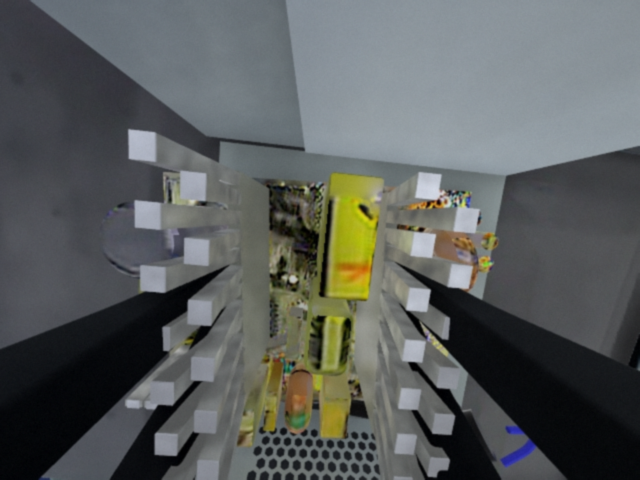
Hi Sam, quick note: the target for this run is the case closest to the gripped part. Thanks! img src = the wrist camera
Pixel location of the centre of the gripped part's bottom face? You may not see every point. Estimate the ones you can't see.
[314, 298]
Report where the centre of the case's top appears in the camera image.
[350, 297]
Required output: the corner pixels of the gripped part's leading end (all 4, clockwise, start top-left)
[166, 172], [468, 192], [437, 403], [173, 395]
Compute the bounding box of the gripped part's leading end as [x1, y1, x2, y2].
[166, 172, 468, 403]
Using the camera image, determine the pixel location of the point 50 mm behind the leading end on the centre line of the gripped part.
[313, 385]
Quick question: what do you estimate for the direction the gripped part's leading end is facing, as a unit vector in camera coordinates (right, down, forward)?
[-0.02, -0.12, 0.99]
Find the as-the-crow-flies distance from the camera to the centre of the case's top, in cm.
10.8 cm
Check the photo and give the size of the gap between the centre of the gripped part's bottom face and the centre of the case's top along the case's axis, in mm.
5.1 mm
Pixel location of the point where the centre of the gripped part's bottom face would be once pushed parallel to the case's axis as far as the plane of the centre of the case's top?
[314, 294]
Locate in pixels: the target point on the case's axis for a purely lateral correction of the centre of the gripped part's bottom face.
[352, 301]
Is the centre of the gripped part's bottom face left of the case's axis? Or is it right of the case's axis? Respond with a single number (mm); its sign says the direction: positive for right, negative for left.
-18.0
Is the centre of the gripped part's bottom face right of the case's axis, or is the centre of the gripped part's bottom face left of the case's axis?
Left
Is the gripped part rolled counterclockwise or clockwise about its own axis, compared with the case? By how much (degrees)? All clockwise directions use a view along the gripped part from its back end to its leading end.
Counterclockwise, 3 degrees
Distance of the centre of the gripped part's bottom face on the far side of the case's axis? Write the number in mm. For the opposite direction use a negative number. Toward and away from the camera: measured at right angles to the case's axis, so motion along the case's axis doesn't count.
-5.9
